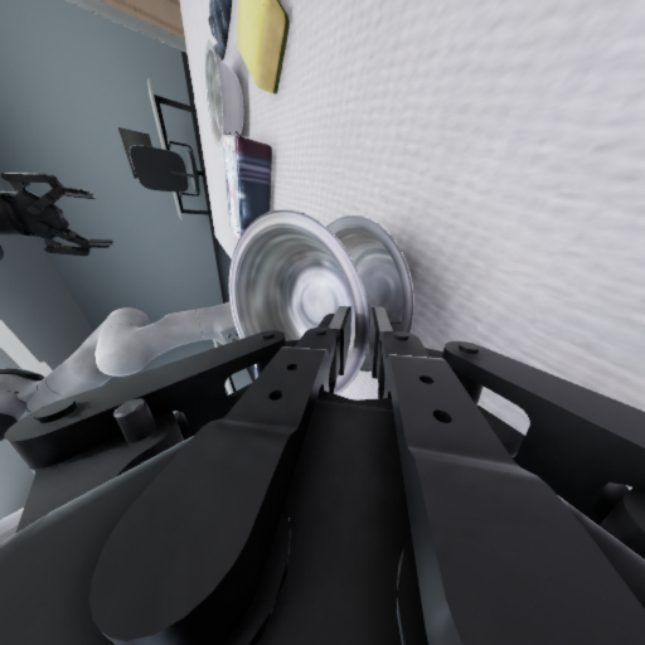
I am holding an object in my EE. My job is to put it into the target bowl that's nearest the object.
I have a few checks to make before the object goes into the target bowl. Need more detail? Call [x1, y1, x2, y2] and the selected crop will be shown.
[200, 200, 440, 440]
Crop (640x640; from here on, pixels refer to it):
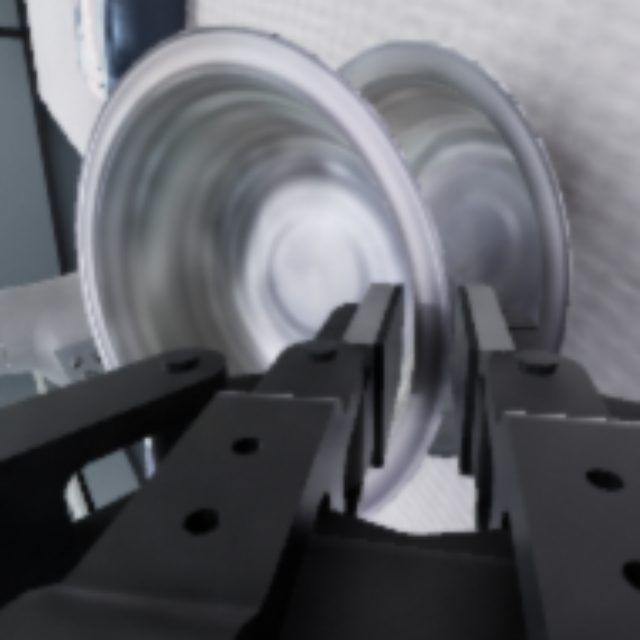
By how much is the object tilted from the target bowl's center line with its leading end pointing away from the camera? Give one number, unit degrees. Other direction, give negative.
+20
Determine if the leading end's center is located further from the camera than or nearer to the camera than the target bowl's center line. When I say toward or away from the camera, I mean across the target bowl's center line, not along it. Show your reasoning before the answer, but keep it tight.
Leading end at (317, 279), target bowl at (384, 265)
Gap along the axis ≈ 19.9 mm
Pushed straight in, it lands at (363, 269)
Its miss has a component of 21.4 px further from the camera
Scale that way ≈ 1.8 px/mm
Offset = 21.4 / 1.8 = 11.9 mm
So: Further
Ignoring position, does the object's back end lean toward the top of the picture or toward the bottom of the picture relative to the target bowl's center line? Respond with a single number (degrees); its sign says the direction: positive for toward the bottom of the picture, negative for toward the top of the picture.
+3
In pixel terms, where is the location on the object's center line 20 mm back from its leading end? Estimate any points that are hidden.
(277, 290)
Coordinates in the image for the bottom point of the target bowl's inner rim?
(416, 434)
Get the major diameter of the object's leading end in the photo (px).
215 px
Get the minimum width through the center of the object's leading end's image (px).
168 px
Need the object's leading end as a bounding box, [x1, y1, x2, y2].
[240, 168, 412, 380]
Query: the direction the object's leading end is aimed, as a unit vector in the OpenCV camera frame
[0.59, -0.24, 0.77]
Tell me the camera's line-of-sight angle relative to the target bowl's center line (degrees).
51°
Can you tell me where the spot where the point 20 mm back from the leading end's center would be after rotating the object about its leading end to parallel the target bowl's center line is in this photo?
(264, 289)
